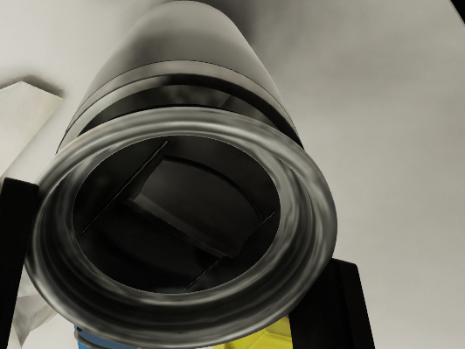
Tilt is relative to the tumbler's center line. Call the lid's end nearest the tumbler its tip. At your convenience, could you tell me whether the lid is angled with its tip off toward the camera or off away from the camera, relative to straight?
Toward
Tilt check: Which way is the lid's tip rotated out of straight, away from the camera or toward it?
The tip is rotated 11° toward the camera.
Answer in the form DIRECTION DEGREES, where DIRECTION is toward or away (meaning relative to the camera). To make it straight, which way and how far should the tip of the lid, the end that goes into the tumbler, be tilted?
away 11
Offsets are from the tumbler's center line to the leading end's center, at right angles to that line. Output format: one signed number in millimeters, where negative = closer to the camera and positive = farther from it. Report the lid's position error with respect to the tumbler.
-5.4
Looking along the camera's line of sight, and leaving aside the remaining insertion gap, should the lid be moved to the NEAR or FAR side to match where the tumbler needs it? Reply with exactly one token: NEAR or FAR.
FAR
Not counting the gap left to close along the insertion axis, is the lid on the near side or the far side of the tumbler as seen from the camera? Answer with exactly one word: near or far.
near
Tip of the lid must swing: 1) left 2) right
2
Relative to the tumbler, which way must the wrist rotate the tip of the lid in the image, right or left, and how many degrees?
Right, 4 degrees
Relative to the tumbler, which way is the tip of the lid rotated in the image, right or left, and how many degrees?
Left, 4 degrees
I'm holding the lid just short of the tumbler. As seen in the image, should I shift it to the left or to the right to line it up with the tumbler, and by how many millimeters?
To the right, 0.7 mm
